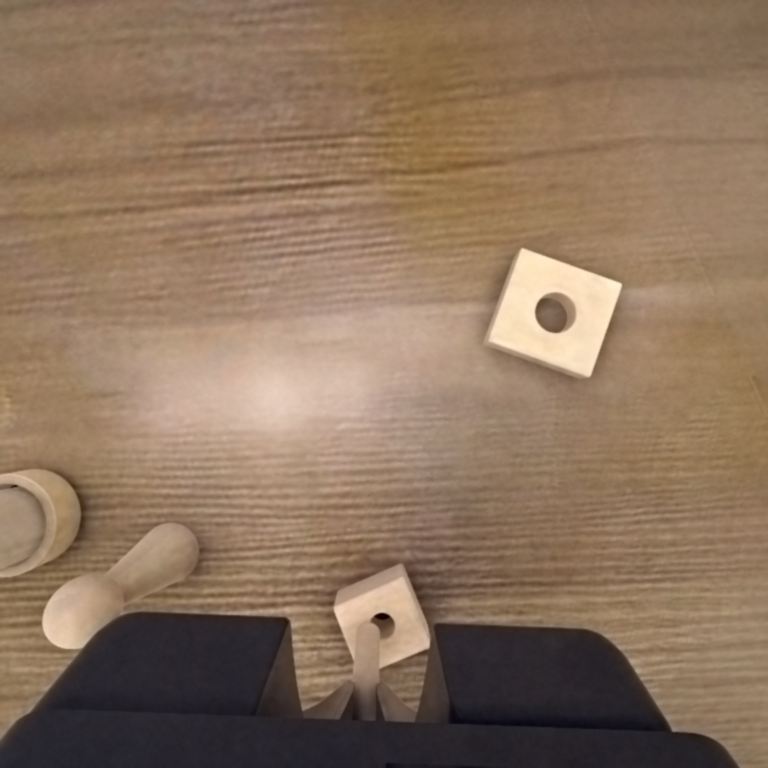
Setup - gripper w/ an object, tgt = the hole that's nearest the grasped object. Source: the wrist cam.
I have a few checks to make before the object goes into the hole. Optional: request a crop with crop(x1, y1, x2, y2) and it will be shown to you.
crop(320, 580, 460, 720)
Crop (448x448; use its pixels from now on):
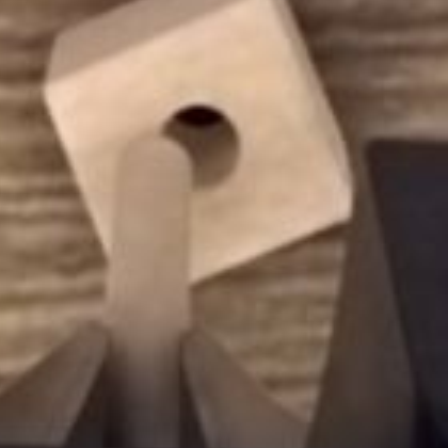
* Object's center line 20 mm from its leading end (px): [144, 326]
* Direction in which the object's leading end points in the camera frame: [0.01, -0.25, 0.97]
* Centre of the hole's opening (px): [199, 149]

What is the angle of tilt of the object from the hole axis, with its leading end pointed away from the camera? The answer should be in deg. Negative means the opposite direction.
-18

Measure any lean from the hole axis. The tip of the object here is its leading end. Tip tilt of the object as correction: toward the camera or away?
As correction, the tip should be tilted 18° away from the camera.
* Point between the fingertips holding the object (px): [140, 365]
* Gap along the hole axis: 5 mm
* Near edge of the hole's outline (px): [200, 107]
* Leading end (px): [154, 164]
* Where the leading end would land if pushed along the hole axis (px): [156, 139]
